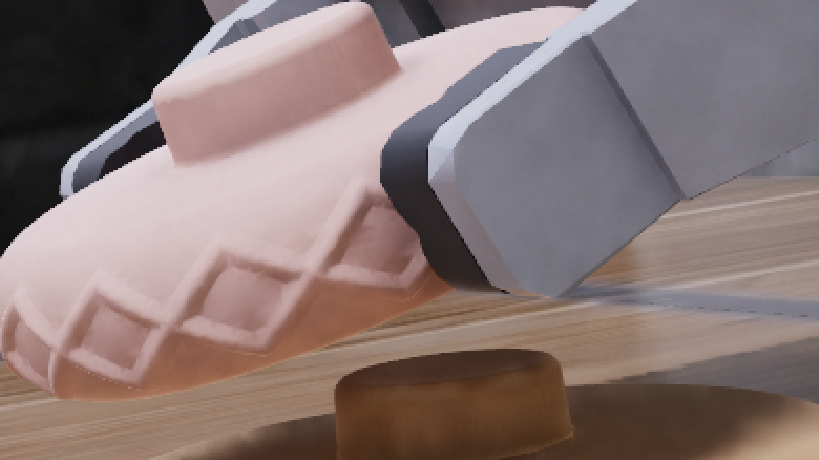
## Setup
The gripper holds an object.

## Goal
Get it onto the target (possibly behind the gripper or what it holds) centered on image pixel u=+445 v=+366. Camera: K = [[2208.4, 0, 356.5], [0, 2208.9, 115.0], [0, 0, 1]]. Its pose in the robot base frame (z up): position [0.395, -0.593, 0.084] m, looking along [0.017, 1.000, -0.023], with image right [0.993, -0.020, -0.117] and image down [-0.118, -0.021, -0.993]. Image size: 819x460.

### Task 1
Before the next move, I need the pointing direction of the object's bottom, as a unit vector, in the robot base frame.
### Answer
[0.27, 0.11, -0.96]

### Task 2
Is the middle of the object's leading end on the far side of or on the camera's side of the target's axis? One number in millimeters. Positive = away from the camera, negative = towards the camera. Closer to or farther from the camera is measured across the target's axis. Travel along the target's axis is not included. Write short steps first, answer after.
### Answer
Bottom at (350, 263), target at (445, 366)
Gap along the axis ≈ 13.4 mm
Pushed straight on, it lands at (364, 384)
Its miss has a component of 9.2 px towards the camera
Scale that way ≈ 1.28 px/mm
Offset = 9.2 / 1.28 = 7.2 mm
So: -7.2

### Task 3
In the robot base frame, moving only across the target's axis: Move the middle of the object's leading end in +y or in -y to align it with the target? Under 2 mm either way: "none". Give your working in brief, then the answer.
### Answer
Move right ≈ 9.2 mm, along [1.00, -0.03, 0.00]
Move away from the camera ≈ 7.1 mm, along [0.03, 1.00, 0.00]
y: 9.2 × -0.03 + 7.1 × 1.0 = 6.8 mm
So: +y

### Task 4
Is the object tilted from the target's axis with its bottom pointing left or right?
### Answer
Right

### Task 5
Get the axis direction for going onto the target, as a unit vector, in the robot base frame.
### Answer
[0.00, 0.00, -1.00]

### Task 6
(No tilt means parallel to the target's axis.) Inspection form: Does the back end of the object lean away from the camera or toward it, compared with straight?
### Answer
The back end leans 7° toward the camera.
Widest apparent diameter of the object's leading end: 648 px
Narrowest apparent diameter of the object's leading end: 131 px
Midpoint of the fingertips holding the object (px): (236, 239)
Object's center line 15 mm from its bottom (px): (297, 139)
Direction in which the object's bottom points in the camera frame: [0.38, 0.91, 0.14]
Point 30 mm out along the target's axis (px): (414, 102)
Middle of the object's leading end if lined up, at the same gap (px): (432, 248)
